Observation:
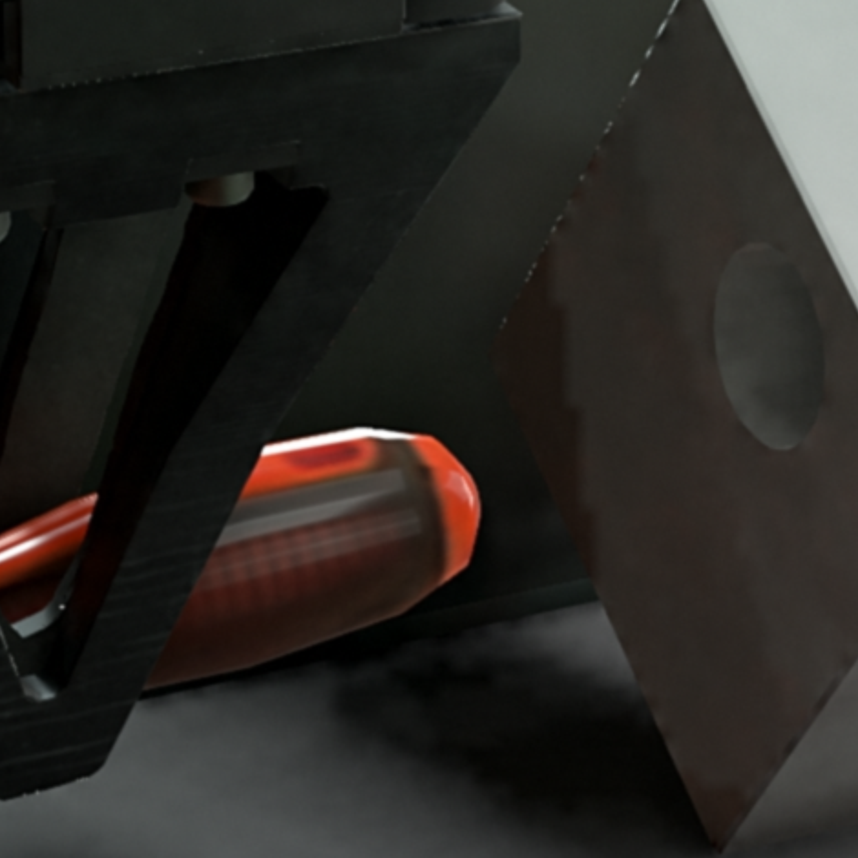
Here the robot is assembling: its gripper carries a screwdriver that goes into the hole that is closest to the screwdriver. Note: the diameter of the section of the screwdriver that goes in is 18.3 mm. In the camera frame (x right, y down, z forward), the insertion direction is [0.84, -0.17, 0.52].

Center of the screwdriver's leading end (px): [465, 496]
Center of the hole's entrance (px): [768, 346]
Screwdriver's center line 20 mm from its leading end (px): [272, 549]
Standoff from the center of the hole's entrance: 3.34 cm
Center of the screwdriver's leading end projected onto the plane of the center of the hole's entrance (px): [768, 444]
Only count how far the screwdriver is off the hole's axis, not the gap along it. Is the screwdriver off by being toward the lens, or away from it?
Away from the lens, 3.1 mm.
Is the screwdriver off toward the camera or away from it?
away
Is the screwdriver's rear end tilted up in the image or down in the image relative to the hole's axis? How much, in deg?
4.9° down
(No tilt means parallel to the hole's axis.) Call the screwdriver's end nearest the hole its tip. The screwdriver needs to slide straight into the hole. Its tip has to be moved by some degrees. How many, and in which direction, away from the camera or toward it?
3.2 degrees, away from the camera.
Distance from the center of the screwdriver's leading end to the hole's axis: 0.98 cm
